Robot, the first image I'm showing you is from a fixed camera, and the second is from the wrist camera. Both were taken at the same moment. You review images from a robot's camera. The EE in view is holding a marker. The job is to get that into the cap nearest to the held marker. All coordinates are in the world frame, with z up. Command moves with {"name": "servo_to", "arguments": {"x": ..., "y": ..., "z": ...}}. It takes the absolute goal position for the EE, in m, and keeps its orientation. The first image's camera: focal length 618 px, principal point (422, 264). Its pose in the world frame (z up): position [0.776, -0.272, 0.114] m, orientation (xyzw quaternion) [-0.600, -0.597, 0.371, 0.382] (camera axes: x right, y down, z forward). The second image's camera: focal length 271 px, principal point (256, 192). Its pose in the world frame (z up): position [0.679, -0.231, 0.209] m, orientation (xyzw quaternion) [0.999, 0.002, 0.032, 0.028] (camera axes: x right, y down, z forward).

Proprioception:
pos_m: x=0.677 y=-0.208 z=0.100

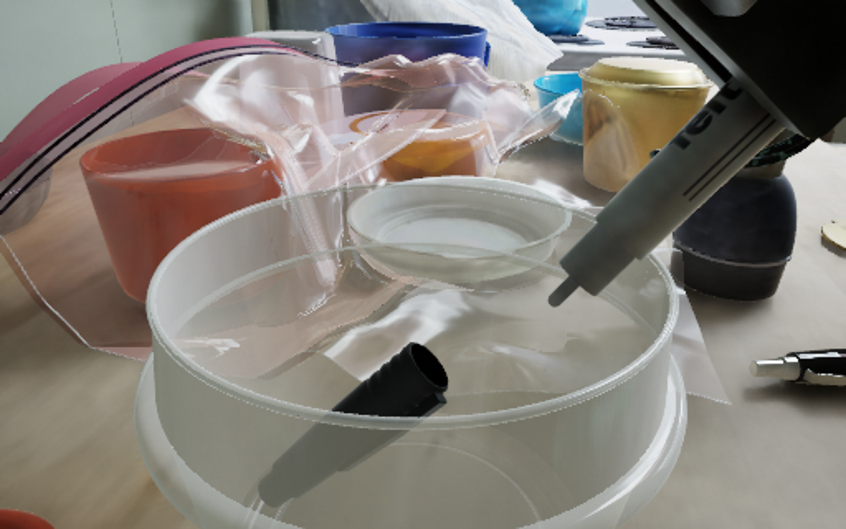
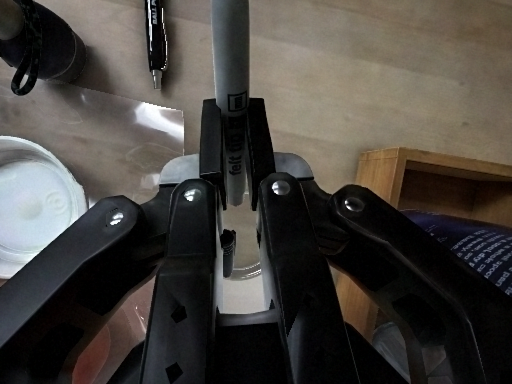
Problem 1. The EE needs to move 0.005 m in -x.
{"name": "servo_to", "arguments": {"x": 0.672, "y": -0.208, "z": 0.100}}
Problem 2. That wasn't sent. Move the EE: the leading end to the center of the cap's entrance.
{"name": "servo_to", "arguments": {"x": 0.669, "y": -0.230, "z": 0.081}}
